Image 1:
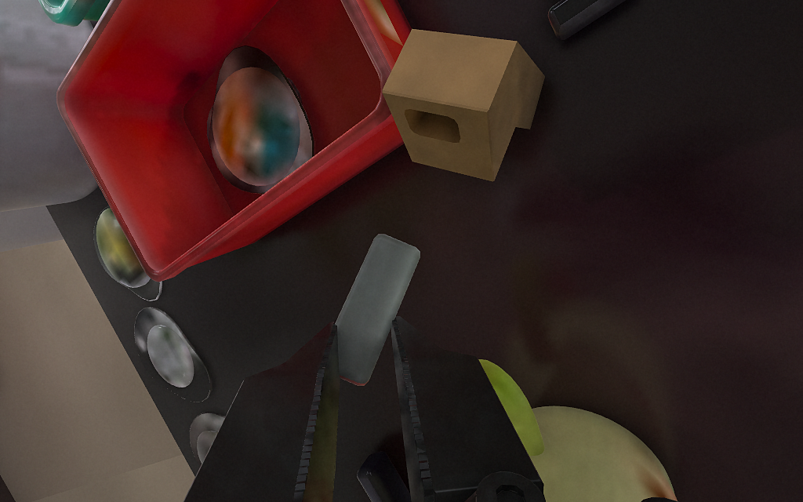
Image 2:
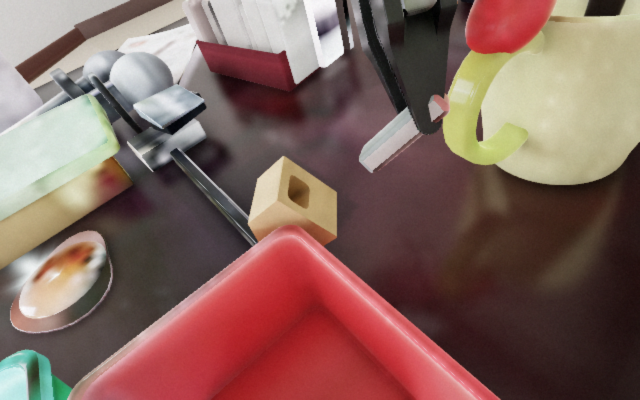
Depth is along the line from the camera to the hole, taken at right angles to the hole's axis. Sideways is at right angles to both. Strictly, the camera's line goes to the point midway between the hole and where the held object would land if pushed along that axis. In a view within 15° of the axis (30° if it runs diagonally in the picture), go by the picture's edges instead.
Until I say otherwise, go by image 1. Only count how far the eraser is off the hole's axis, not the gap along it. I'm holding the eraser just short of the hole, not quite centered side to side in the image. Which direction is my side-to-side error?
Rightward.

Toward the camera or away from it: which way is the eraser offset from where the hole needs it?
Away

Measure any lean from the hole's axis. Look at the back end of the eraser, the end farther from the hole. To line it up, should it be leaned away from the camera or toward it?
Away
